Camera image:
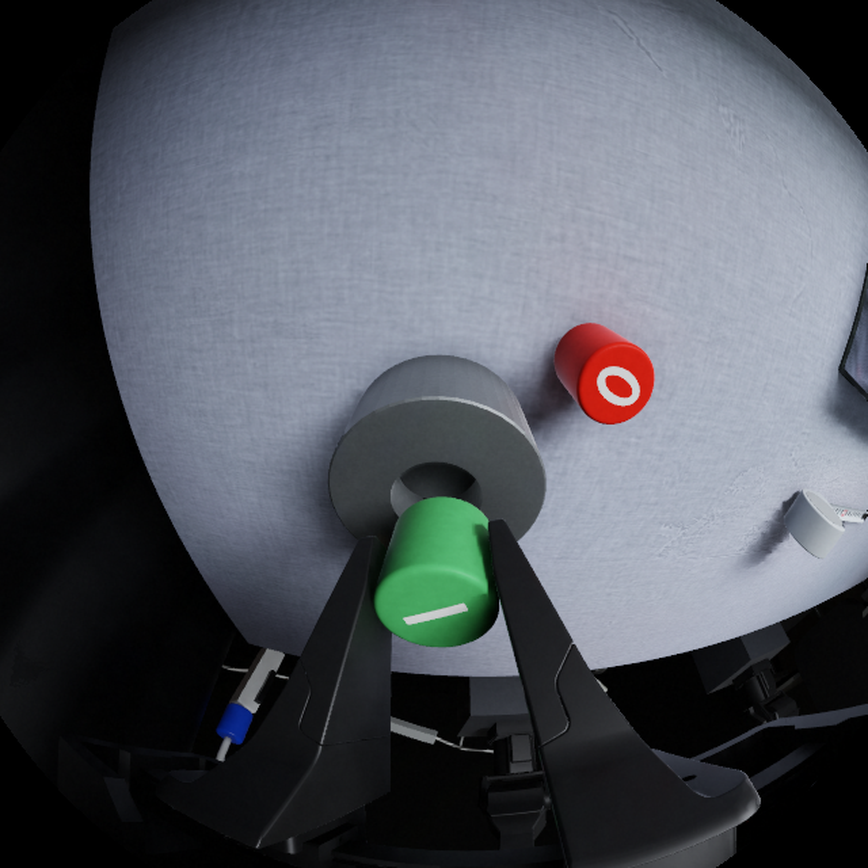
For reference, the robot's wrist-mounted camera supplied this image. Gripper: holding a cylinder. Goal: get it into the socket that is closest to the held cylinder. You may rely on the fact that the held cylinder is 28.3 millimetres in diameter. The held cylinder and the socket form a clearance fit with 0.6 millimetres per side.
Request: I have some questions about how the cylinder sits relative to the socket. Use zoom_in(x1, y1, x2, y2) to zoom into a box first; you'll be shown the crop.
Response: zoom_in(310, 380, 590, 660)
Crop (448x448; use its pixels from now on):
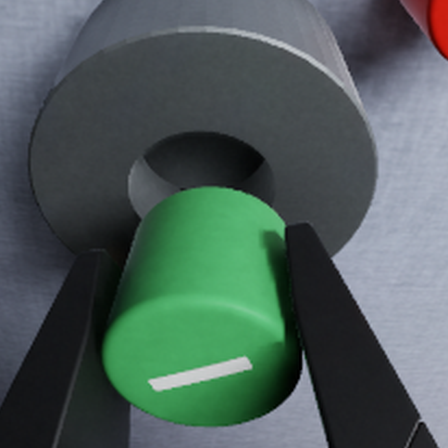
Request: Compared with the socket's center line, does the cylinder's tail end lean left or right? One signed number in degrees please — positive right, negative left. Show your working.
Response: Leading end at (213, 251)
20 mm back along its center line: (204, 329)
If it were straight, that would be at (211, 342)
The difference has a component of 7.7 px left
At about 6.61 px/mm, that's 7.7 / 6.61 = 1.2 mm
Its tail end leans asin(1.2 / 20) = 3° that way, so its leading end points right
Answer: -3
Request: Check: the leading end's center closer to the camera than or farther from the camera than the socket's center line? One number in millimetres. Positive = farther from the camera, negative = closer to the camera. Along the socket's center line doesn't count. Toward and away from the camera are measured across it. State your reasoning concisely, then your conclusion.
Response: Leading end at (213, 251), socket at (201, 192)
Gap along the axis ≈ 15.9 mm
Pushed straight in, it lands at (214, 194)
Its miss has a component of 2.3 px farther from the camera
Scale that way ≈ 3.79 px/mm
Offset = 2.3 / 3.79 = 0.6 mm
Answer: 0.6
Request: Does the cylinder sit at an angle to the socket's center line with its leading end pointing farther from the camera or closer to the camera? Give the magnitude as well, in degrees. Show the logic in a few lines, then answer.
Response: Leading end at (213, 251)
20 mm back along its center line: (204, 329)
If it were straight, that would be at (211, 342)
The difference has a component of 11.6 px closer to the camera
At about 3.69 px/mm, that's 11.6 / 3.69 = 3.1 mm
Its tail end leans asin(3.1 / 20) = 9° that way, so its leading end points farther from the camera
Answer: Farther, 9 degrees
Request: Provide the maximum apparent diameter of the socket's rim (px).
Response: 148 px
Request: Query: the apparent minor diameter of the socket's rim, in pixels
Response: 112 px
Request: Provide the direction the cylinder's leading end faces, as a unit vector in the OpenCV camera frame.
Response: [0.09, -0.35, 0.93]
